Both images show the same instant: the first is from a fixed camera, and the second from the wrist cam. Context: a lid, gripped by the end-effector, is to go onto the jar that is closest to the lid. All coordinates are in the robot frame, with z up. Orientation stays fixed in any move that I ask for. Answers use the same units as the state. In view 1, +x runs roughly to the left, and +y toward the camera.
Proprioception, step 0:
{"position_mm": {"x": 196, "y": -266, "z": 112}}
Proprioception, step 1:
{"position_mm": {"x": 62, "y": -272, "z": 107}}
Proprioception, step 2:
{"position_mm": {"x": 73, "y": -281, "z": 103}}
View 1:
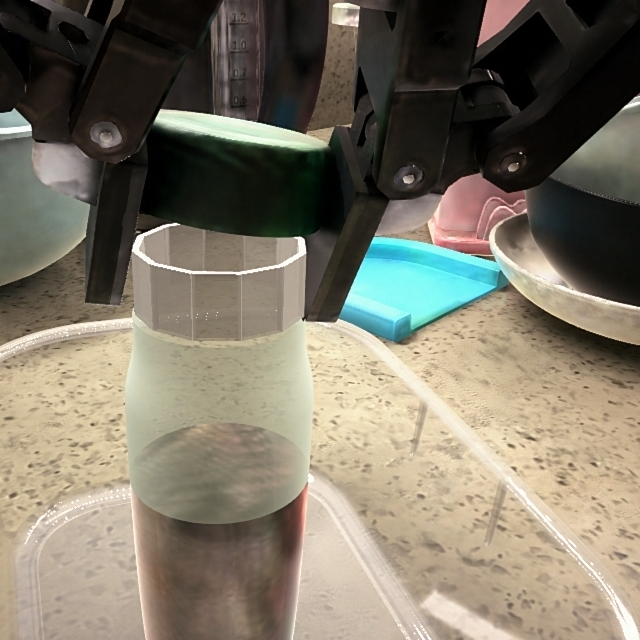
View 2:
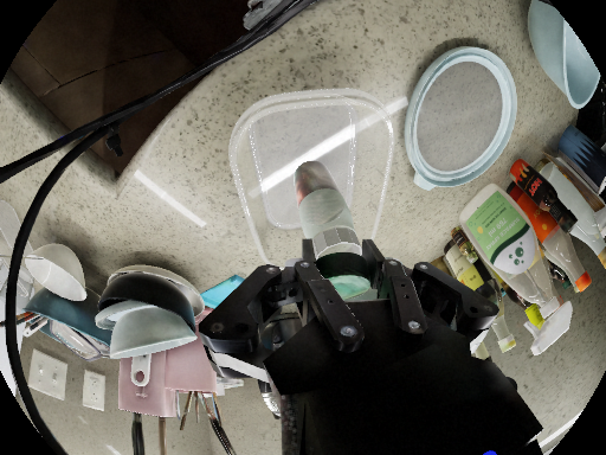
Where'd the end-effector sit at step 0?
{"x": 196, "y": -266, "z": 112}

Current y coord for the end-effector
-281 mm

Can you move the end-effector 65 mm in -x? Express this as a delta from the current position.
{"x": -65, "y": 0, "z": 0}

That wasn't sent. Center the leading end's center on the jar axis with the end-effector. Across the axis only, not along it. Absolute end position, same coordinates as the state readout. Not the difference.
{"x": 73, "y": -277, "z": 103}
